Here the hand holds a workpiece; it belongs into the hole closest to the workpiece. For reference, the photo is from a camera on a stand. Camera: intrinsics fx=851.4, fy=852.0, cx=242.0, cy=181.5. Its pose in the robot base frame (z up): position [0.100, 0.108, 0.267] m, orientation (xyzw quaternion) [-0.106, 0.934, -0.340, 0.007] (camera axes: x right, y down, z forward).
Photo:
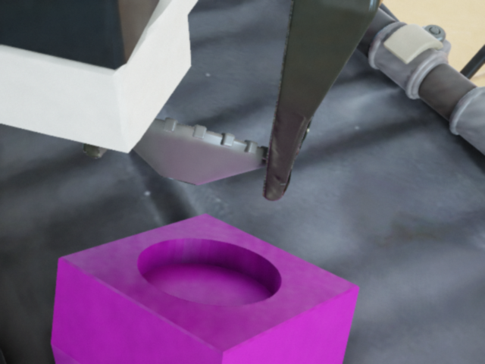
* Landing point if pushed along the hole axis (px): (169, 255)
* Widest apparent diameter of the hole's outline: 146 px
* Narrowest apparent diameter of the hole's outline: 64 px
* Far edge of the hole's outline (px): (212, 239)
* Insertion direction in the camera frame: [-0.15, 0.93, 0.34]
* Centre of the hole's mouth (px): (209, 269)

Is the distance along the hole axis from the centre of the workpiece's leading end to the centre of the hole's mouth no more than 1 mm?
No
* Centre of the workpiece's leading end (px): (179, 180)

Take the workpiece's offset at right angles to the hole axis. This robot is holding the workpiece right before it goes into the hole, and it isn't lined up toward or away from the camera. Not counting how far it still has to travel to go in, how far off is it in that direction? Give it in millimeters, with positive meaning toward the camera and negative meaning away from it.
-5 mm

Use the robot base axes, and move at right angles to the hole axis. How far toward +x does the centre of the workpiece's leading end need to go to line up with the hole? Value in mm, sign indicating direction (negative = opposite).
-13
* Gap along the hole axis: 25 mm

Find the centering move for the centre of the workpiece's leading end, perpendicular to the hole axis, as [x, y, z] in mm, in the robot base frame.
[-13.5, 3.1, 1.8]
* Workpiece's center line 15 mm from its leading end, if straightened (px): (186, 132)
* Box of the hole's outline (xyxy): [136, 238, 281, 305]
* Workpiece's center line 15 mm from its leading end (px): (191, 131)

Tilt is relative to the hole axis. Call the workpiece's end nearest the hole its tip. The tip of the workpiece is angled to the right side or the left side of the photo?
It is angled to the left side.

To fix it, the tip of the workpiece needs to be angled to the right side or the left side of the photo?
It needs to be angled to the right side.

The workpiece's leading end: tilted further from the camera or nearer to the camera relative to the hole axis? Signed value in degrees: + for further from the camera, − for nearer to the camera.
-21.9

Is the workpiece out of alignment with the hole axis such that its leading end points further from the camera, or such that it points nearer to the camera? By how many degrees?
Nearer, 21.9 degrees

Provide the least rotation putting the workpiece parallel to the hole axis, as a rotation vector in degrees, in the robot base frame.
[-22, 2, 1]
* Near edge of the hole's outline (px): (206, 304)
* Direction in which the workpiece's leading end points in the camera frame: [-0.24, 0.97, -0.04]
